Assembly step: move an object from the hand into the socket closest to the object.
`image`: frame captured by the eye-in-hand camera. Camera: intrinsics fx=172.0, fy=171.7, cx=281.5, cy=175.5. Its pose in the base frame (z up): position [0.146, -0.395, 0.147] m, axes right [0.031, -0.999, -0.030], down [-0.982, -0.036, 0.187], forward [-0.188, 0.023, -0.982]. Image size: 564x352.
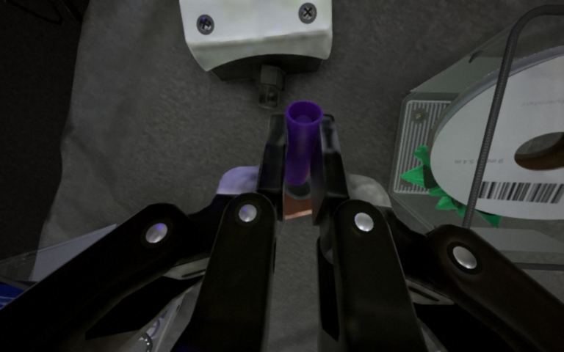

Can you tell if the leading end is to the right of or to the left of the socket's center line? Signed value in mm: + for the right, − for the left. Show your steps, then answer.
Leading end at (295, 175), socket at (299, 181)
Gap along the axis ≈ 4.3 mm
Pushed straight in, it lands at (295, 177)
Its miss has a component of 5.4 px to the left
Scale that way ≈ 1.65 px/mm
Offset = 5.4 / 1.65 = 3.3 mm
Answer: -3.3
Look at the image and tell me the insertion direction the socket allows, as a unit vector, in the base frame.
[-0.50, 0.00, -0.86]
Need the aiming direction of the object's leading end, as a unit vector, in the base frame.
[-0.67, 0.00, -0.75]
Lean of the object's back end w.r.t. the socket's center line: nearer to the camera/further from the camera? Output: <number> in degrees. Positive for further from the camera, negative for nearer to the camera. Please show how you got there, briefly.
Leading end at (295, 175)
30 mm back along its center line: (300, 139)
If it were straight, that would be at (300, 151)
The difference has a component of 11.9 px further from the camera
At about 2.05 px/mm, that's 11.9 / 2.05 = 5.8 mm
Its back end leans asin(5.8 / 30) = 11° that way, so its leading end points nearer to the camera
Answer: 11
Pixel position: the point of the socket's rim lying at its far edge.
(303, 168)
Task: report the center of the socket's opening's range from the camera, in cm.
10.5 cm
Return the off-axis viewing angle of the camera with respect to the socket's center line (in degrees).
18°
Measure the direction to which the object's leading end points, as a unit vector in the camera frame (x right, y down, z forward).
[0.00, 0.51, 0.86]
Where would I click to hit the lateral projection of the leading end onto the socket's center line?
(300, 179)
